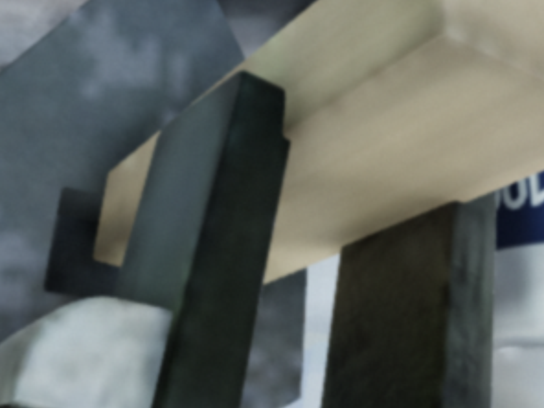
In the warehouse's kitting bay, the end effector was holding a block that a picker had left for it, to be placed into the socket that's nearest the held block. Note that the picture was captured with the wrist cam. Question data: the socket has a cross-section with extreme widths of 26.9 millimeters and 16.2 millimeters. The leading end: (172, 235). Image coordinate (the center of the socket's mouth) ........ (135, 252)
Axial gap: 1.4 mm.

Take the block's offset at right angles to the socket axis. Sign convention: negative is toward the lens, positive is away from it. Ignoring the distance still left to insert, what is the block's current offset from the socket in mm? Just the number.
6.3

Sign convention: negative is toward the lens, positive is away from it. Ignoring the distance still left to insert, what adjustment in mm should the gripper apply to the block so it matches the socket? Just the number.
-6.3

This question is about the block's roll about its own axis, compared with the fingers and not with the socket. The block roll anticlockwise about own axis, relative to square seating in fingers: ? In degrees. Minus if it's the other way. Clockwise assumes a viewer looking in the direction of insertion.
5

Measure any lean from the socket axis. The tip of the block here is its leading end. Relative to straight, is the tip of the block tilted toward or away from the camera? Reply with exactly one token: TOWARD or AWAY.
TOWARD

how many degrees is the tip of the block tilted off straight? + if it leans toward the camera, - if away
+6°

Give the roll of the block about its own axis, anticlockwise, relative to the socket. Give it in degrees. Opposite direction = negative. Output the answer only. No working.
-3

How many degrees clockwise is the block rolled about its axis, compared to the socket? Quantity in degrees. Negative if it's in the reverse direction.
3

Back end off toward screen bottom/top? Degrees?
Toward screen top, 2°

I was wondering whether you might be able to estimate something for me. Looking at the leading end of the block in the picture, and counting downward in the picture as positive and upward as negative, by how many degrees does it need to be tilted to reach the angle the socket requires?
-2°
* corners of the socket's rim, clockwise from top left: (61, 186), (217, 218), (207, 317), (42, 291)
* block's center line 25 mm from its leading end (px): (252, 187)
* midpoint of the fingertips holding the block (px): (326, 159)
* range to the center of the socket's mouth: 13.3 cm
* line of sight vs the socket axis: 22 degrees
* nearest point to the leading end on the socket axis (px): (138, 251)
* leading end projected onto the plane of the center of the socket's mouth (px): (169, 236)
